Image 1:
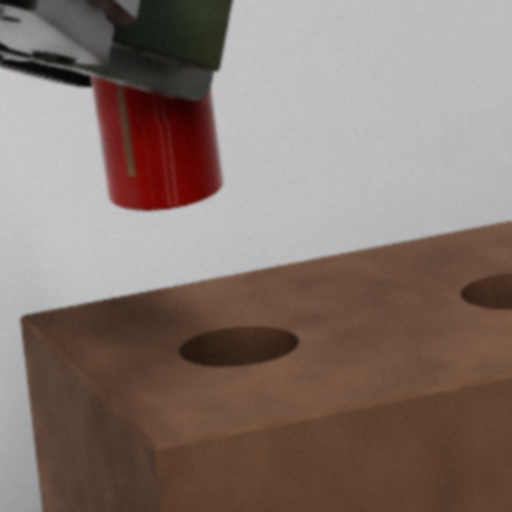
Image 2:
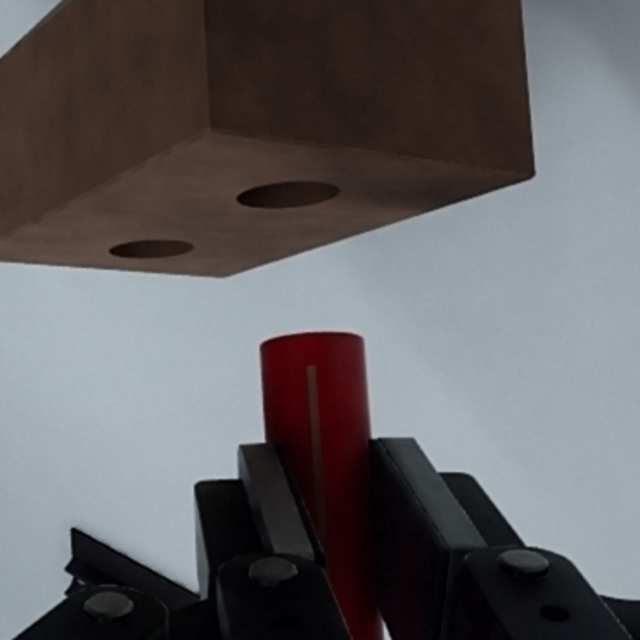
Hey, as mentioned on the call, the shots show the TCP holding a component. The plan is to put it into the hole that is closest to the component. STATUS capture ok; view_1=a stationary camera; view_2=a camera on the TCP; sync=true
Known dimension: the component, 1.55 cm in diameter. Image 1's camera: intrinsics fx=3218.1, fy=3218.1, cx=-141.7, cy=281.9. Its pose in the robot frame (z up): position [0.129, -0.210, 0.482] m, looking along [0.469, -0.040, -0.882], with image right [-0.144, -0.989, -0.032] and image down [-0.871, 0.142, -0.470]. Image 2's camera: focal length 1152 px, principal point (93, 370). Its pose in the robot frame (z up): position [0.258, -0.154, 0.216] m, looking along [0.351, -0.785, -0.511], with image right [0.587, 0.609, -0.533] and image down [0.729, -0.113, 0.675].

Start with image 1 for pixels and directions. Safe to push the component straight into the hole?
No. Swing the component's rear end 2 deg right and 3 deg away from the camera, pivoting on its leading end. Shift the component 8 mm right and 8 mm away from the camera. Then guide it straight in.
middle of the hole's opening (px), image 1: (238, 346)
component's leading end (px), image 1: (166, 191)
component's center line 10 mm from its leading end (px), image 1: (156, 120)
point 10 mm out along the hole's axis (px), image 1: (231, 277)
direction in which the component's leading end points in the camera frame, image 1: [0.17, 0.93, 0.33]
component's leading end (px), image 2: (311, 341)
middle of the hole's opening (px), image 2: (287, 195)
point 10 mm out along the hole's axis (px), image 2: (291, 256)
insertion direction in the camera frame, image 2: [-0.04, -0.99, 0.11]
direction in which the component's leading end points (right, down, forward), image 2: [-0.03, -0.98, 0.17]
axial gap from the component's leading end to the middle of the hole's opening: 25 mm
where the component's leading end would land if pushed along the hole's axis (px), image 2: (301, 176)
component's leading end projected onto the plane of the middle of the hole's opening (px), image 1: (184, 369)
